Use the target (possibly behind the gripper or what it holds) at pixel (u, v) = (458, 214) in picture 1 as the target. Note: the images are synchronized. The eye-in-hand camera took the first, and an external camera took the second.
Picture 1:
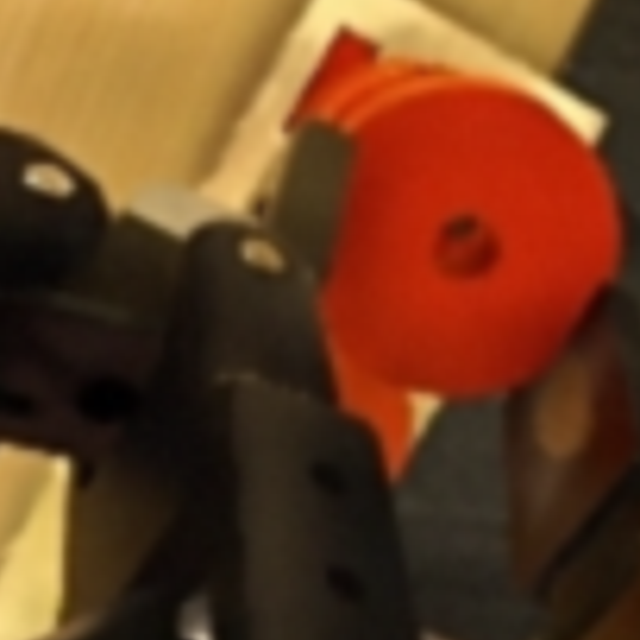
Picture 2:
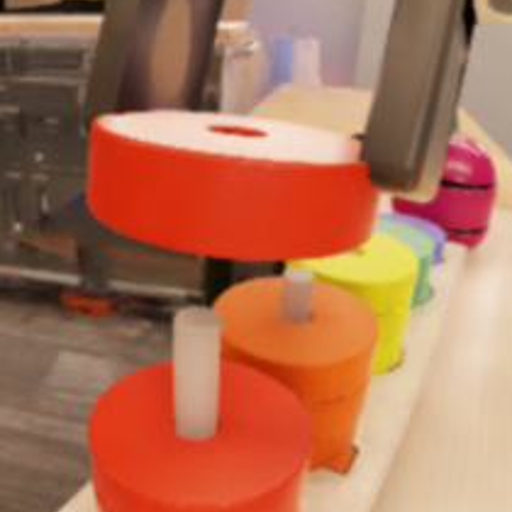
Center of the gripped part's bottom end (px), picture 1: x=452, y=224
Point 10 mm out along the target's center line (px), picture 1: x=472, y=226
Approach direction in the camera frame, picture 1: [-0.04, -0.25, 0.97]
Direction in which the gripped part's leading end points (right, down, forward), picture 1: [0.01, -0.33, 0.94]
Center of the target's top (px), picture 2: x=197, y=316
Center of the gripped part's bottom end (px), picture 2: x=230, y=210
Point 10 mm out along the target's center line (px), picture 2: x=199, y=253
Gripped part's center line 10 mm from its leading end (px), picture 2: x=239, y=133
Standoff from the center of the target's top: 17.1 mm
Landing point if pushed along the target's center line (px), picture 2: x=224, y=323
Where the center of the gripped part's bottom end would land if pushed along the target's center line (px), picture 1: x=430, y=202

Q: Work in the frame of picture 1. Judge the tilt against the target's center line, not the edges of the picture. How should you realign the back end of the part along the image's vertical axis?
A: Tilt it up

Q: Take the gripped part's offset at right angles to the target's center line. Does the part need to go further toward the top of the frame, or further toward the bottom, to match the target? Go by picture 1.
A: Further toward the bottom

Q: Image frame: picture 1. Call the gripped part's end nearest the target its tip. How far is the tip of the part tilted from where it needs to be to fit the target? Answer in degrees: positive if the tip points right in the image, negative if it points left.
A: +3°

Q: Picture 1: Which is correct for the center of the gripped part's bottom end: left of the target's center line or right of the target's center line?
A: Left
